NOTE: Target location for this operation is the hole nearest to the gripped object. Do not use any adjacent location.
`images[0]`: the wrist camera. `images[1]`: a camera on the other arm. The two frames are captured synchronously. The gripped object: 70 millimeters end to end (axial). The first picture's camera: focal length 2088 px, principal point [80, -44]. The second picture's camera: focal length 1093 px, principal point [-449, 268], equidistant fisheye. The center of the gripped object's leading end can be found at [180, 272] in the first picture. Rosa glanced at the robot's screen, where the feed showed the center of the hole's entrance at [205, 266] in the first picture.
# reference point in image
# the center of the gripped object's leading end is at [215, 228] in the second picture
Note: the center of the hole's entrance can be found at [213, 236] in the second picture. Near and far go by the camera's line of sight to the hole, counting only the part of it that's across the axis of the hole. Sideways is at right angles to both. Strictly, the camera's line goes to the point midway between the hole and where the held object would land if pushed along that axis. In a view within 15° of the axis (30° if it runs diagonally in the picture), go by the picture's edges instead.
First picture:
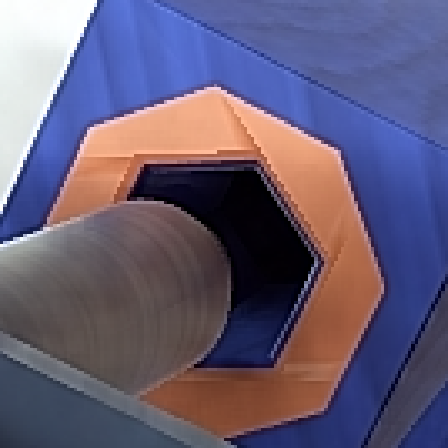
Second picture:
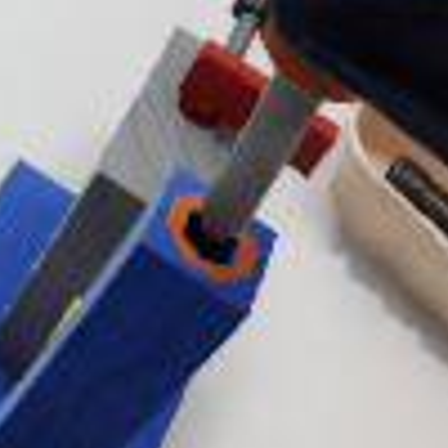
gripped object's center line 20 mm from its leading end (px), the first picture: [29, 341]
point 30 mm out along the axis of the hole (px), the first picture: [21, 379]
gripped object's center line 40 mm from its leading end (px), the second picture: [302, 80]
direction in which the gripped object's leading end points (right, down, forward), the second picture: [0.05, 0.59, 0.81]
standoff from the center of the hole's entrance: 2.3 mm
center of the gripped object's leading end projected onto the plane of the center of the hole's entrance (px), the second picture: [209, 235]
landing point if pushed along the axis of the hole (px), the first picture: [192, 265]
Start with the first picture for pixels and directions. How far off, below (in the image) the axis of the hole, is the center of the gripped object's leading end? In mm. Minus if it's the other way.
-0.4
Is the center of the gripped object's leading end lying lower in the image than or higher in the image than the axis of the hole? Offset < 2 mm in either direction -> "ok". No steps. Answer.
ok
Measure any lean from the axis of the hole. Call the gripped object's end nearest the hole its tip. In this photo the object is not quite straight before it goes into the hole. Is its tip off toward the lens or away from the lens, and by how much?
Toward the lens, 4°
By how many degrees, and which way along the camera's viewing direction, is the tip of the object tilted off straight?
4° toward the camera
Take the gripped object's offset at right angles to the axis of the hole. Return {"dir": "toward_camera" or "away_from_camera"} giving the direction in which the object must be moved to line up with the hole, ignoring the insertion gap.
{"dir": "toward_camera"}
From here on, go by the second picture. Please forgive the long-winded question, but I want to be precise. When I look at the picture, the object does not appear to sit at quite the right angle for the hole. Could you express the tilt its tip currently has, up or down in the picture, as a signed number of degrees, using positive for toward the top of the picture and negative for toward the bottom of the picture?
-4°
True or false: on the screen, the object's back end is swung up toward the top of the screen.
True
